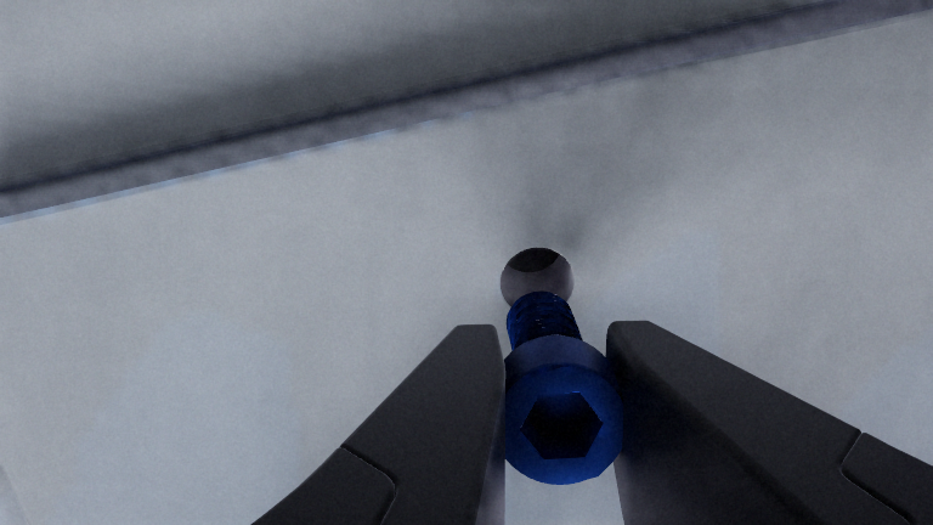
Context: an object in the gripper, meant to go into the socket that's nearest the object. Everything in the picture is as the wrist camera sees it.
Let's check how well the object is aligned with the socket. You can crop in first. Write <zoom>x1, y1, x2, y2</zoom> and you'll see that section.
<zoom>280, 185, 620, 525</zoom>
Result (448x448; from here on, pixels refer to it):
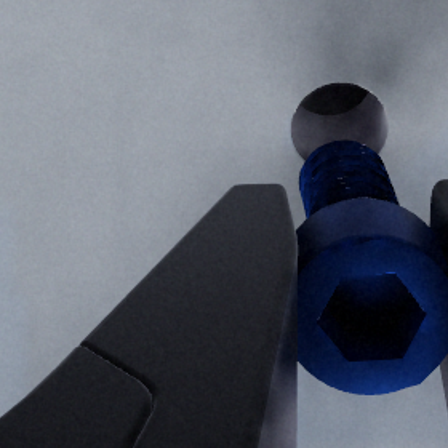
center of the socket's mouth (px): [339, 128]
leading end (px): [343, 179]
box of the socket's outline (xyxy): [292, 83, 387, 172]
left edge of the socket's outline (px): [292, 137]
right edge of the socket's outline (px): [387, 120]
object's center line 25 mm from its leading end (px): [368, 298]
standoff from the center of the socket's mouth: 7.8 mm
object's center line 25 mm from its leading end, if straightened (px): [368, 324]
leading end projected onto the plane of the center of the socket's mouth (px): [336, 144]
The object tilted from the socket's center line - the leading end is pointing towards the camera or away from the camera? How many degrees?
away, 5°
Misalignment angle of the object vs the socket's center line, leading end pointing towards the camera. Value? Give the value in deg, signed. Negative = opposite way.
-5
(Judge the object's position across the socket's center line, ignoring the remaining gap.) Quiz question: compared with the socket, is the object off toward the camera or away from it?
Away from it
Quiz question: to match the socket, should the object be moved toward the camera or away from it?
Toward it
